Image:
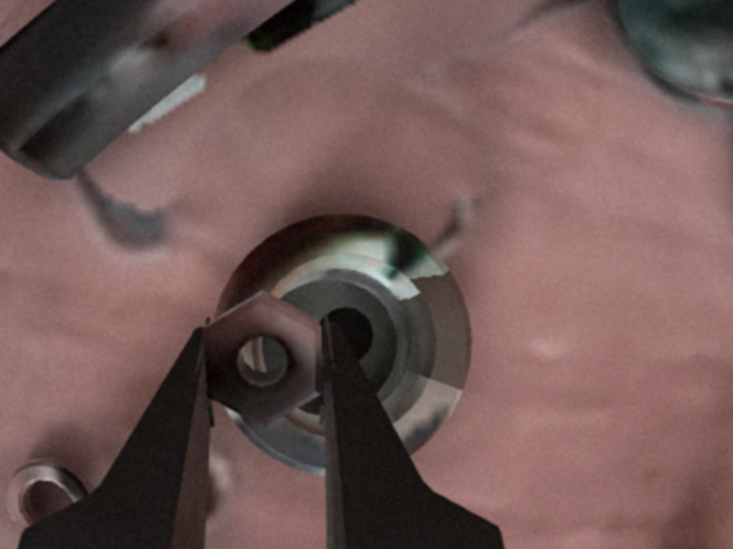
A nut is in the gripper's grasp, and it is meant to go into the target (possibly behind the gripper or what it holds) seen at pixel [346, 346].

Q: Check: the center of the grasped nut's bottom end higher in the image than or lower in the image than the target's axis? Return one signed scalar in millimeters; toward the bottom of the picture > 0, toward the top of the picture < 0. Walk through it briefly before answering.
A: Leading end at (264, 349), target at (346, 346)
Gap along the axis ≈ 2.6 mm
Pushed straight in, it lands at (264, 348)
Its miss has a component of 0.4 px toward the bottom of the picture
Scale that way ≈ 7.21 px/mm
Offset = 0.4 / 7.21 = 0.1 mm
Final answer: +0.1

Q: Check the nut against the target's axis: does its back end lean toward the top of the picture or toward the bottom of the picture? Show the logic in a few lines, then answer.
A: Leading end at (264, 349)
10 mm back along its center line: (262, 363)
If it were straight, that would be at (261, 353)
The difference has a component of 10.2 px toward the bottom of the picture
At about 8.61 px/mm, that's 10.2 / 8.61 = 1.2 mm
Its back end leans asin(1.2 / 10) = 7° that way, so its leading end points toward the top of the picture
Final answer: Down

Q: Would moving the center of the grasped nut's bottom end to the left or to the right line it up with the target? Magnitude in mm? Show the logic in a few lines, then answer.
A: Leading end at (264, 349), target at (346, 346)
Gap along the axis ≈ 2.6 mm
Pushed straight in, it lands at (264, 348)
Its miss has a component of 81.6 px to the left
Scale that way ≈ 7.24 px/mm
Offset = 81.6 / 7.24 = 11.3 mm
Final answer: 11.3 mm right

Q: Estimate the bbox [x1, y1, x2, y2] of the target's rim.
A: [255, 255, 434, 436]

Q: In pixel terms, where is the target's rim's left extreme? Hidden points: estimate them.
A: (254, 347)

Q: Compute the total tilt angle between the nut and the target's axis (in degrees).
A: 7
